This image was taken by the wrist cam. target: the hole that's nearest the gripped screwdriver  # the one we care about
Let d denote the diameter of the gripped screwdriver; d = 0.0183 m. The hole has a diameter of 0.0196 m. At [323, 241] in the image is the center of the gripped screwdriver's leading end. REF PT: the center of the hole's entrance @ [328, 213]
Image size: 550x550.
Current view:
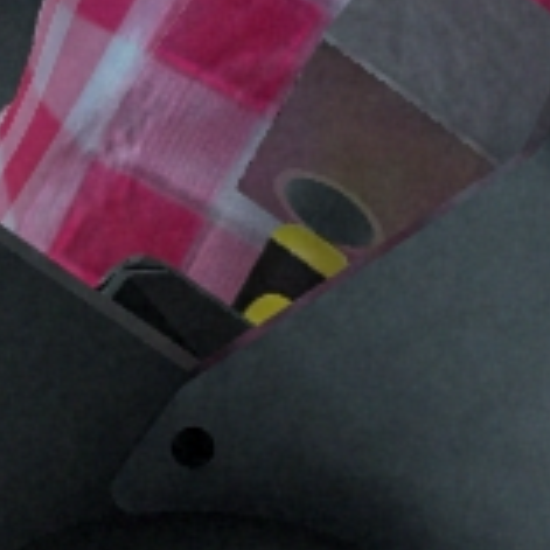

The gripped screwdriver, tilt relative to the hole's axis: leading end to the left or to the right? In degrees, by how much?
2° right

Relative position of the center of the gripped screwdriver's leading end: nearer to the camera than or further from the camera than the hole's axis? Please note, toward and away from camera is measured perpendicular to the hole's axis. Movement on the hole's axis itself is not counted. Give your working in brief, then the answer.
Leading end at [323, 241], hole at [328, 213]
Gap along the axis ≈ 2.6 mm
Pushed straight in, it lands at [330, 231]
Its miss has a component of 13.4 px further from the camera
Scale that way ≈ 2.29 px/mm
Offset = 13.4 / 2.29 = 5.9 mm
Final answer: further

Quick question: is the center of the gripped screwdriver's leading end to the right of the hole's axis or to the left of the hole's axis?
right

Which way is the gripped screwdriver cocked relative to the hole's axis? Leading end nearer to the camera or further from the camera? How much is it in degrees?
23° nearer

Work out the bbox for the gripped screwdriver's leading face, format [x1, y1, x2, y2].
[290, 217, 357, 265]

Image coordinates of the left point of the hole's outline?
[285, 184]

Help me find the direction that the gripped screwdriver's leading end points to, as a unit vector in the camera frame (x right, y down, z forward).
[0.58, -0.80, -0.16]

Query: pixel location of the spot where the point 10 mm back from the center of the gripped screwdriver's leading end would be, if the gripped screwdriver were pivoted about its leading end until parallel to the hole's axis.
[297, 280]
